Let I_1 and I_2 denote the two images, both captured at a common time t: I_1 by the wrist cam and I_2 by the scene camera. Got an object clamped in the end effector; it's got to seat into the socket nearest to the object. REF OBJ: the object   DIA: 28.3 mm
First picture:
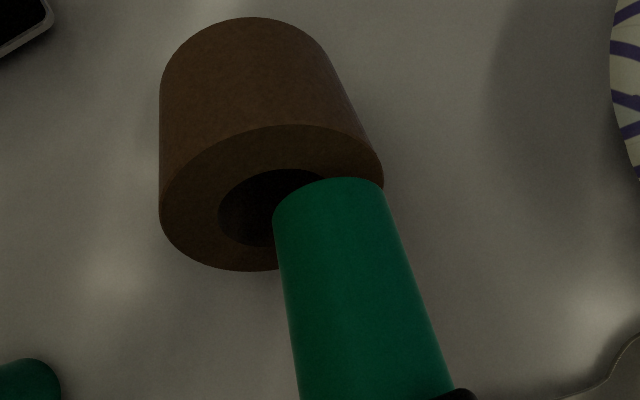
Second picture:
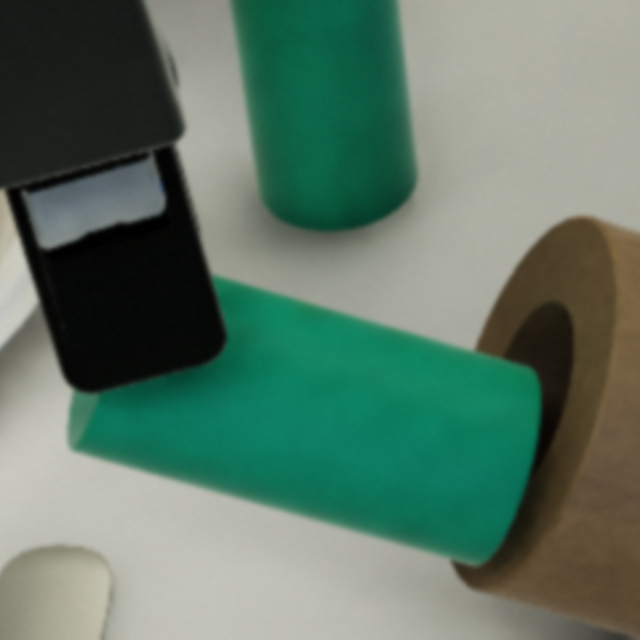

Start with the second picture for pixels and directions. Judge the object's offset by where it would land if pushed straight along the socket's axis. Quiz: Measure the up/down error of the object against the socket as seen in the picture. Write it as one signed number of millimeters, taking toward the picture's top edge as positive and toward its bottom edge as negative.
-9.6 mm
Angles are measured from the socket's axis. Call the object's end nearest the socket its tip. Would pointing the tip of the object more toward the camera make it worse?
Yes
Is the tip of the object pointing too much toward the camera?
Yes
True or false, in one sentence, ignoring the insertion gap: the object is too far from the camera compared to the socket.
False, it is not too far from the camera.
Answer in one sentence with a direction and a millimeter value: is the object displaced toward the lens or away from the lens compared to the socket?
It is displaced 7.1 mm toward the lens.
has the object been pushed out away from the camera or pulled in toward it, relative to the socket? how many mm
pulled in toward the camera, 7.1 mm
